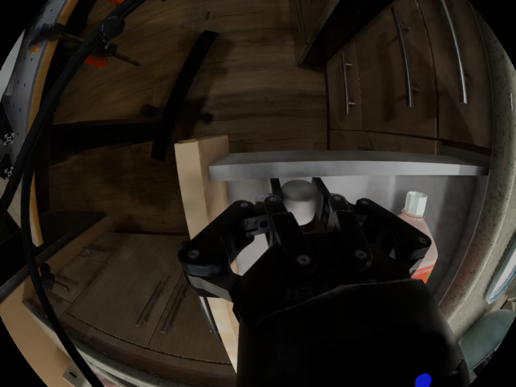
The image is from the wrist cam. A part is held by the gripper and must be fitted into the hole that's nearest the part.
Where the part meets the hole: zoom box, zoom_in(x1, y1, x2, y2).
zoom_in(240, 170, 340, 270)
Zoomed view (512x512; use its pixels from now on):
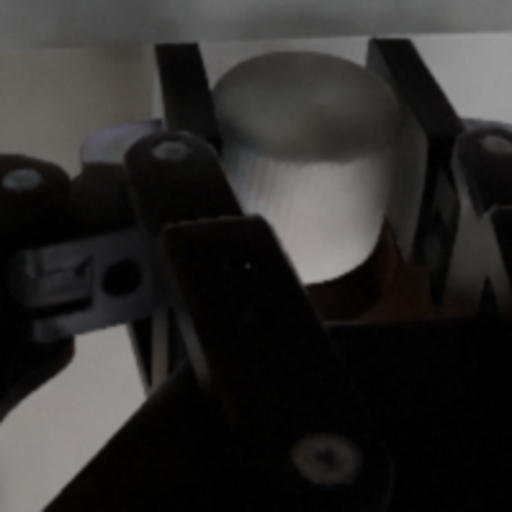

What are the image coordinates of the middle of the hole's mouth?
(301, 247)

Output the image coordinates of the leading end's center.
(287, 217)

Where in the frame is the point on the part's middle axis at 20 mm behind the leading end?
(299, 117)

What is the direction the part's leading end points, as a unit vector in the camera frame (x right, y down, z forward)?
[0.02, 0.82, 0.58]

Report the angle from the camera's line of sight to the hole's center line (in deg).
38.6°

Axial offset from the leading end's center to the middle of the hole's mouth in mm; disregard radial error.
3.5 mm

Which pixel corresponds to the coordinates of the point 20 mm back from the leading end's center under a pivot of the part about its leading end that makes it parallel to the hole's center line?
(298, 131)

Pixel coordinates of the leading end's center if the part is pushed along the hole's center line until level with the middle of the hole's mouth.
(286, 230)

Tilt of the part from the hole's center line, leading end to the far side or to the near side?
Near side

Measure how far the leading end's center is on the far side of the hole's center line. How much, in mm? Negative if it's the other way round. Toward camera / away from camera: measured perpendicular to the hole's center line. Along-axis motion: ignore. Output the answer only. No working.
3.0

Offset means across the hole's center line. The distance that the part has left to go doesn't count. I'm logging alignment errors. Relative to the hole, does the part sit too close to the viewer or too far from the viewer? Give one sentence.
It sits too far from the viewer.

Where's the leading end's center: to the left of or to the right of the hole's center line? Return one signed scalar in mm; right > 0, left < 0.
-2.8

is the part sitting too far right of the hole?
no

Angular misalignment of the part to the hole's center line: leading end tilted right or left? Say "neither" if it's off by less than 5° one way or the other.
neither
